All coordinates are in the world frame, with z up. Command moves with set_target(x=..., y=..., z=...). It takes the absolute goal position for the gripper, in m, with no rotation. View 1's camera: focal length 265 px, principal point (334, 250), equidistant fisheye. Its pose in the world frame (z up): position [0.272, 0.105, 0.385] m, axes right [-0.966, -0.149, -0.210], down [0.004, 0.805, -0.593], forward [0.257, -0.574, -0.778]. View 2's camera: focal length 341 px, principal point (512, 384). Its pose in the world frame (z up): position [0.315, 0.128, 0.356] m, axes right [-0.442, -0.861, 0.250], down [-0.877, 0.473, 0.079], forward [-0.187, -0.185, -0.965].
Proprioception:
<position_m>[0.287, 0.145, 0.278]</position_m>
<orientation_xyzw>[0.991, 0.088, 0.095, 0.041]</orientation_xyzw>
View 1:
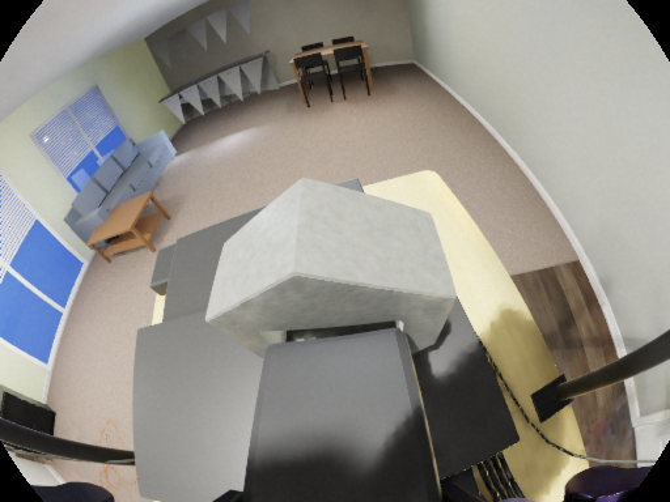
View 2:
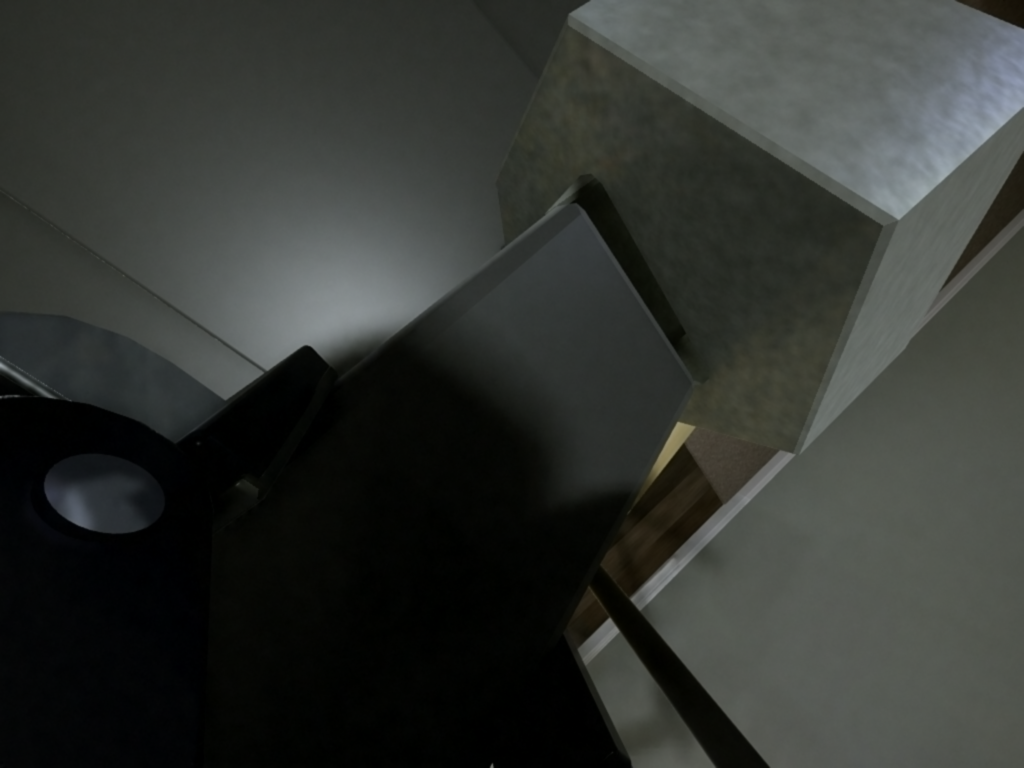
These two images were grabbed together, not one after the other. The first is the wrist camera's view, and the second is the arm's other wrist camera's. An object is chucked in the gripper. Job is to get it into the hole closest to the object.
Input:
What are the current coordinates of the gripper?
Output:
[0.287, 0.145, 0.278]

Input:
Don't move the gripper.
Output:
set_target(x=0.287, y=0.145, z=0.278)

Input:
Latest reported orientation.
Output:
[0.991, 0.088, 0.095, 0.041]
